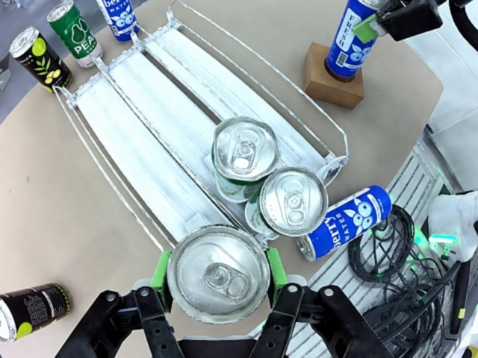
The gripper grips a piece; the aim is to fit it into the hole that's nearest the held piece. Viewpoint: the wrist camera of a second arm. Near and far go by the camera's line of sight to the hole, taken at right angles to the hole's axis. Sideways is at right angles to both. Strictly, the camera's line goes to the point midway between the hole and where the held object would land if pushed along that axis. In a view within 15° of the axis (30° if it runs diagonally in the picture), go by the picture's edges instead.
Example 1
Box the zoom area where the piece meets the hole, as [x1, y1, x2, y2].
[280, 0, 400, 120]
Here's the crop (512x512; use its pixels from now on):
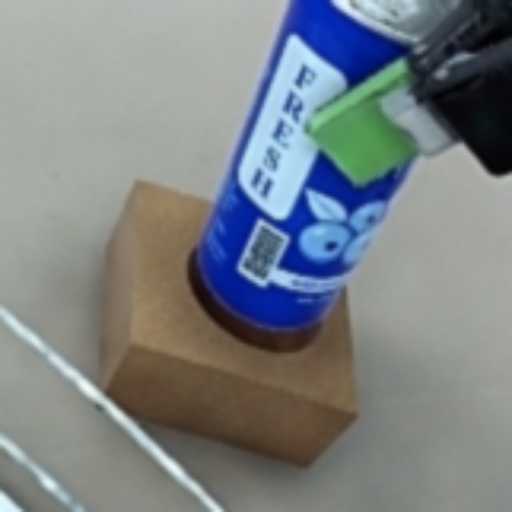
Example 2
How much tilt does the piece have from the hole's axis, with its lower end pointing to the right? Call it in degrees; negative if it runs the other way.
5
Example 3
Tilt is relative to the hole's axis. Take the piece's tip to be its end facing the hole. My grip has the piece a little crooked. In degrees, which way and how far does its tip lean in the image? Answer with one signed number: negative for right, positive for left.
-5°
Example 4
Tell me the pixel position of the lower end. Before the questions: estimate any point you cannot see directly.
(261, 281)
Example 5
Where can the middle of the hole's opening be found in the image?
(256, 291)
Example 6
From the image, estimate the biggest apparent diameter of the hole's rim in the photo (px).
152 px
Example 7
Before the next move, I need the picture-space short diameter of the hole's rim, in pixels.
95 px
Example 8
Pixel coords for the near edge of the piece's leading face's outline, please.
(237, 318)
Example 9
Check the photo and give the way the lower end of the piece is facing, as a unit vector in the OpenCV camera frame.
[0.04, 0.24, 0.97]
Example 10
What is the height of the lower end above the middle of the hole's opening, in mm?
8.4 mm
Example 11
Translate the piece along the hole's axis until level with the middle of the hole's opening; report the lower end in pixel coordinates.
(252, 294)
